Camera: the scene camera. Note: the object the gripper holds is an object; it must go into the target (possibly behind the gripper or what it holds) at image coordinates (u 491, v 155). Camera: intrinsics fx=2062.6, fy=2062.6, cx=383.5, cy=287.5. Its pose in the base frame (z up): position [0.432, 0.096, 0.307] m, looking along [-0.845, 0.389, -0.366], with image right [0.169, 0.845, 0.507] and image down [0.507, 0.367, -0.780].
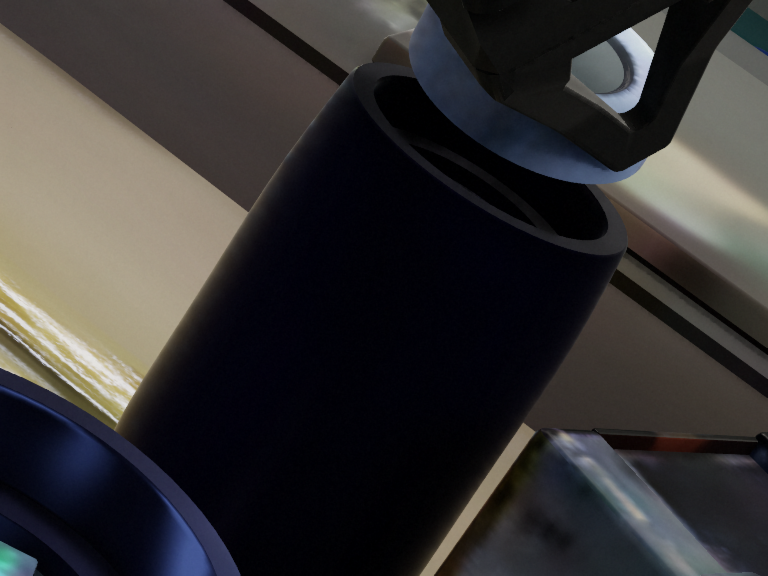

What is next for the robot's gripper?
Tilt the object's rear end 3° right and 14° away from the camera, pivoting on its lower end. Move the object 3 mm toward the camera. Then slide it straight in.
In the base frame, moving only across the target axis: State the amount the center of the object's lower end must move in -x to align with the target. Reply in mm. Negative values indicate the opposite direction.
-3
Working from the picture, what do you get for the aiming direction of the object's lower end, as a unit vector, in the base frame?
[-0.20, 0.15, -0.97]
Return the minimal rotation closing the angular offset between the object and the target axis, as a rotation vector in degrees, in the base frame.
[-9, -11, 0]
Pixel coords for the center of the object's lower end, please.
(529, 95)
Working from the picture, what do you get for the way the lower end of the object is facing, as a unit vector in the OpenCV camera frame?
[-0.40, 0.71, 0.58]
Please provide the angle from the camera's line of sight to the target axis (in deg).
73°
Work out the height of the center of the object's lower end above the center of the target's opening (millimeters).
16 mm
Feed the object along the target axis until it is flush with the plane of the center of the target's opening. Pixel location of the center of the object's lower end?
(492, 151)
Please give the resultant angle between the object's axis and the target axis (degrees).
14°
